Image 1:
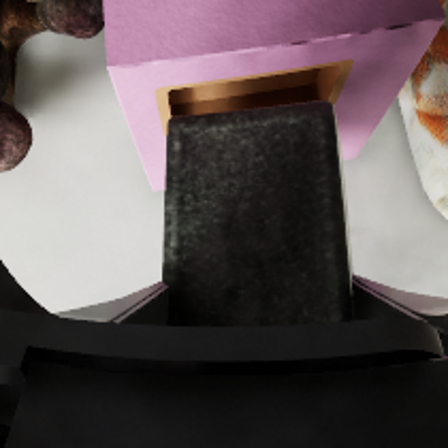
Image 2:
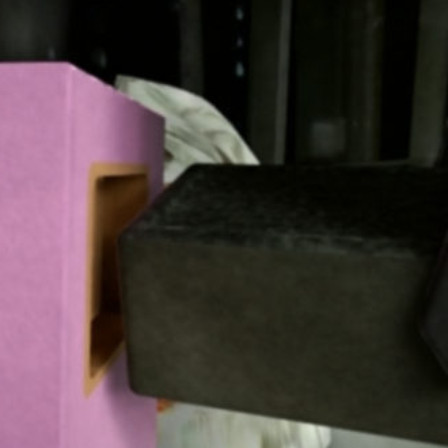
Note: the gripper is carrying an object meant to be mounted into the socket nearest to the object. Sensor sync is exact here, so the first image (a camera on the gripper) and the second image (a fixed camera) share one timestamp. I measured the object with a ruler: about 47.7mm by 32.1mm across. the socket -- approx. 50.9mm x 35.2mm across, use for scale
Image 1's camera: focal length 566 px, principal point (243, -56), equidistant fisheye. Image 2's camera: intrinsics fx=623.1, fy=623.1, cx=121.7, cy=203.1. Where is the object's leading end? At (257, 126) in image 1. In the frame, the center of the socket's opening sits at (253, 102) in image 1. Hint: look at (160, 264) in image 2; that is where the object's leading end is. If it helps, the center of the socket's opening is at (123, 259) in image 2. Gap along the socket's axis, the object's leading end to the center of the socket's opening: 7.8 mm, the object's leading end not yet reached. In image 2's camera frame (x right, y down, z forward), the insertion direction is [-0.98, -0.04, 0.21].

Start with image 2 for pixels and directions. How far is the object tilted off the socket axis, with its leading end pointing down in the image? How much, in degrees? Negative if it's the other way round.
-1
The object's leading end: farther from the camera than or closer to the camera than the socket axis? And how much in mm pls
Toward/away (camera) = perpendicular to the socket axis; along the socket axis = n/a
farther, 0.1 mm
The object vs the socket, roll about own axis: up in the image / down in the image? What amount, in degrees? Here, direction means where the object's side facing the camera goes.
down, 15°
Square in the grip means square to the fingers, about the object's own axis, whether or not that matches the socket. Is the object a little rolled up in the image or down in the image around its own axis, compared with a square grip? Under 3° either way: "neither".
down
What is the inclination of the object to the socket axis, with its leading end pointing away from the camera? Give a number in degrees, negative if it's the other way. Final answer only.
9
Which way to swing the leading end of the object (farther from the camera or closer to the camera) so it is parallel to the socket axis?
closer
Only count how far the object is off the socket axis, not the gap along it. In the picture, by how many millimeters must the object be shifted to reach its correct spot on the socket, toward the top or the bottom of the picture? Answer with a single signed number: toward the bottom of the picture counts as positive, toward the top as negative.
-0.7 mm
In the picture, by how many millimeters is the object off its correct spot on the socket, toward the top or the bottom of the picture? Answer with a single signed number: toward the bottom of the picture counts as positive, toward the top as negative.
+0.7 mm
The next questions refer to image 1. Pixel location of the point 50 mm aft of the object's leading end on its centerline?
(263, 291)
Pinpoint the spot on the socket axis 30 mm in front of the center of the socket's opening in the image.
(273, 195)
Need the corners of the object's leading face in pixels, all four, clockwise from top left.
(166, 114), (331, 96), (339, 135), (197, 149)
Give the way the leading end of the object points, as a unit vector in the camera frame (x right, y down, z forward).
[-0.02, -0.76, 0.64]
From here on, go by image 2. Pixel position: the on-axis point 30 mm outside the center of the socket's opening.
(271, 268)
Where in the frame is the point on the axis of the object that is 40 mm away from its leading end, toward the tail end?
(370, 281)
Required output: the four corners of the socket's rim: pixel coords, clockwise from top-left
(93, 176), (147, 173), (143, 314), (88, 383)
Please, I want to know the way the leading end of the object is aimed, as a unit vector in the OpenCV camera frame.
[-0.93, -0.04, 0.37]
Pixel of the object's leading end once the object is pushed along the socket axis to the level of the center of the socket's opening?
(123, 262)
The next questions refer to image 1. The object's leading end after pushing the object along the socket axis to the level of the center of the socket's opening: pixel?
(253, 103)
